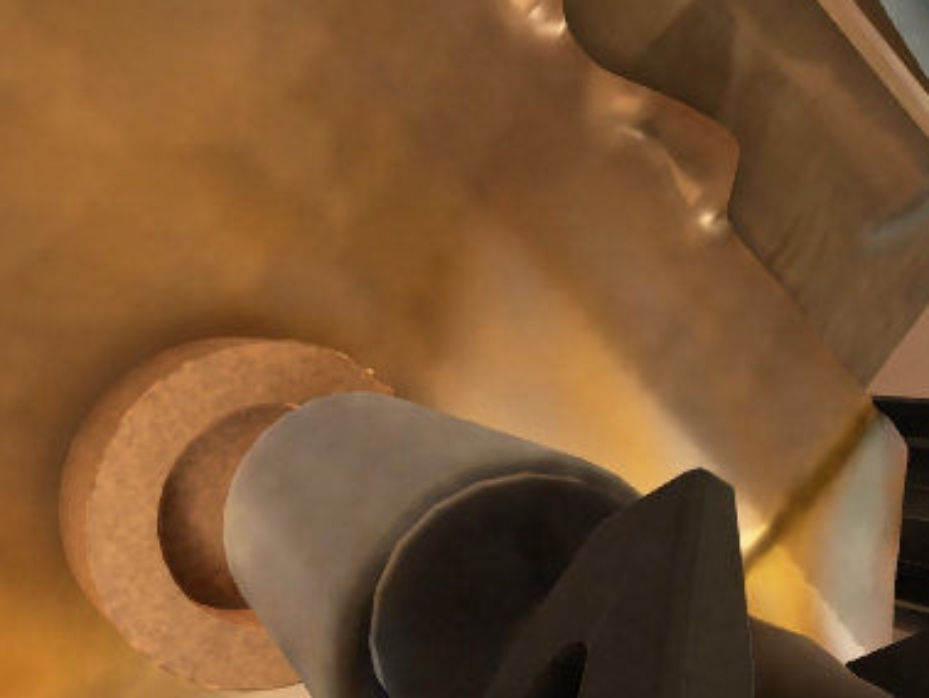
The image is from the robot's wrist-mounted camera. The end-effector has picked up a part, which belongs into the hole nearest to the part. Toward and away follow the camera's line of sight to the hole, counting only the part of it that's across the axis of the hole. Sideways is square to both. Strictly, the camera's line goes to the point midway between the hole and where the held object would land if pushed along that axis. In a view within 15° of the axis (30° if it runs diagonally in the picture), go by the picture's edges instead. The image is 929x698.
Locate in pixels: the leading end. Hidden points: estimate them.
(350,516)

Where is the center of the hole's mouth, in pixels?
(270,513)

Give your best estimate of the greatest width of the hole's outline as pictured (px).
231

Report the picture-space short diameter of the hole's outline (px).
211

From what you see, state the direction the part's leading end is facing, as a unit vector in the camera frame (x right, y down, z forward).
[-0.41, 0.02, 0.91]

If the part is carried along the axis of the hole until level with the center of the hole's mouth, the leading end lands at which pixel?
(274,488)

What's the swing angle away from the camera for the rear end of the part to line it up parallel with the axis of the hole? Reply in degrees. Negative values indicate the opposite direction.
3

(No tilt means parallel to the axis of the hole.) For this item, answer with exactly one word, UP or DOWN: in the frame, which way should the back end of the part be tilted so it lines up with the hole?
UP

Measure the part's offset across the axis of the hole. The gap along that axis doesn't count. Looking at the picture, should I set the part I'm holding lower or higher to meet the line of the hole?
lower

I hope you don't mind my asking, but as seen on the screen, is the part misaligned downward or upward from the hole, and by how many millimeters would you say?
Upward, 4.6 mm
